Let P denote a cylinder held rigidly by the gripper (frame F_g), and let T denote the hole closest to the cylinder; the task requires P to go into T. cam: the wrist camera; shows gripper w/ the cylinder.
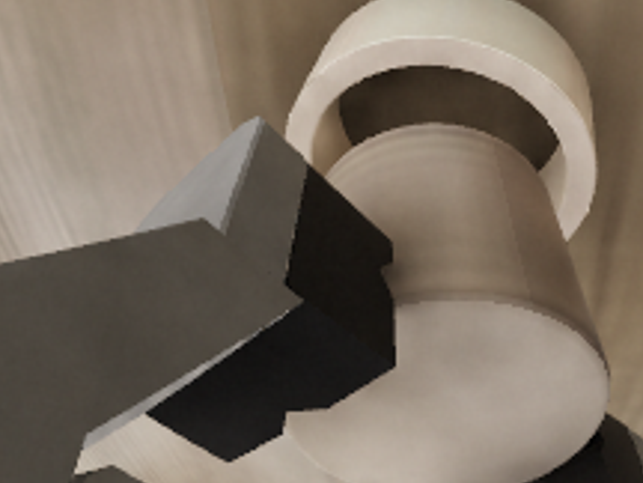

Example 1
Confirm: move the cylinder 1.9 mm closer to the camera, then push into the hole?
Not yet. Swing the cylinder's back end 8.6° left and 10.0° farther from the camera, pivoting on its leading end. Then make that move, and push it straight in.
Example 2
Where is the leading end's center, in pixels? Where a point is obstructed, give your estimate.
(432, 228)
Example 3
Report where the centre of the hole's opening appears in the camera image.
(436, 177)
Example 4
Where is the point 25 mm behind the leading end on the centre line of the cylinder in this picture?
(444, 387)
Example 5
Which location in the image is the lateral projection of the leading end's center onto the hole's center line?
(428, 216)
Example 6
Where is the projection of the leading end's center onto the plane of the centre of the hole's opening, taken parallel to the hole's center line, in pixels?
(439, 189)
